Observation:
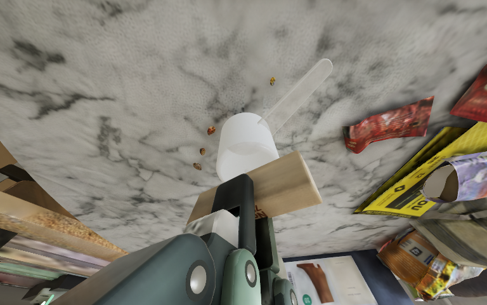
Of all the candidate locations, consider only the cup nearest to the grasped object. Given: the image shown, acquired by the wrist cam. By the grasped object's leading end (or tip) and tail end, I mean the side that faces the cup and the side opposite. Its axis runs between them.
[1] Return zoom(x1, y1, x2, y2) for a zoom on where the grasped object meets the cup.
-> zoom(170, 115, 360, 305)
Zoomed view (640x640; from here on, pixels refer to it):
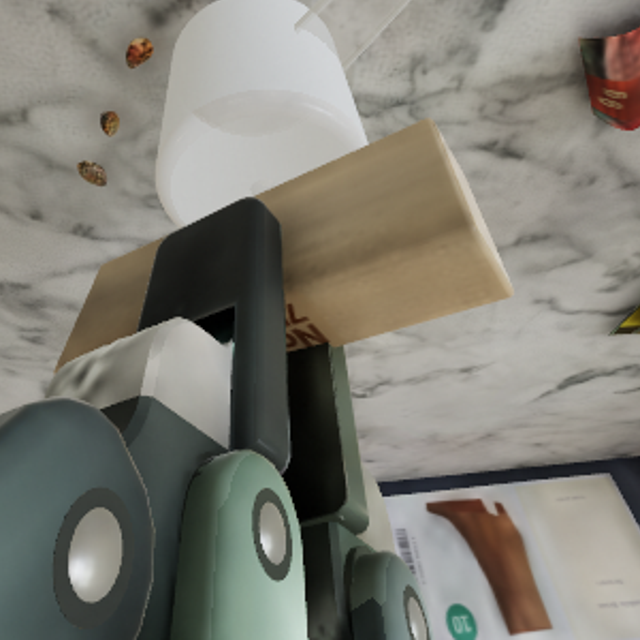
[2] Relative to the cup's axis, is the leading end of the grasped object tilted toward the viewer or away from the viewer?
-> Away
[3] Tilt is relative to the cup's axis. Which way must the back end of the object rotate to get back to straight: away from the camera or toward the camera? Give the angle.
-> Away from the camera, 4°
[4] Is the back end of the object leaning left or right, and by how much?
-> Left, 7°
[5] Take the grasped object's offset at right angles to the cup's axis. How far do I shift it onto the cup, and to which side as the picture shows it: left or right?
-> 1.3 mm to the right
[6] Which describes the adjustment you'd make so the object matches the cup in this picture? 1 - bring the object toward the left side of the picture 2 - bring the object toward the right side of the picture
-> 2
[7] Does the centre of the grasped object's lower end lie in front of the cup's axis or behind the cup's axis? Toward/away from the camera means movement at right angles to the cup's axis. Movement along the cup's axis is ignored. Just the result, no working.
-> Behind
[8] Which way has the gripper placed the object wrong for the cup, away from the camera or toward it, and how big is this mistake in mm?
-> Away from the camera, 2.9 mm.
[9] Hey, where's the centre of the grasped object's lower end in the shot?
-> (260, 225)
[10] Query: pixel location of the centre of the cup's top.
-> (264, 191)
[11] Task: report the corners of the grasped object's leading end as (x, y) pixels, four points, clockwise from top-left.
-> (99, 263), (430, 113), (465, 175), (143, 301)
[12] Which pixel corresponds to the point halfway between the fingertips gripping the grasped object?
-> (248, 262)
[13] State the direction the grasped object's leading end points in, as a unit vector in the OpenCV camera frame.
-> [0.10, -0.55, 0.83]
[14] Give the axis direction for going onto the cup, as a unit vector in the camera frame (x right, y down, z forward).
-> [-0.03, -0.60, 0.80]
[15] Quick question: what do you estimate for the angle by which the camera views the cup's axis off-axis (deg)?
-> 45
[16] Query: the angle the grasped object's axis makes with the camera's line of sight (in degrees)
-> 45
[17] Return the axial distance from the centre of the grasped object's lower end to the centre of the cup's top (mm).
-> 6.1
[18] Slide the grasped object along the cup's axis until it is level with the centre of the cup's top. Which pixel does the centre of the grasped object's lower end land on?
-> (258, 202)
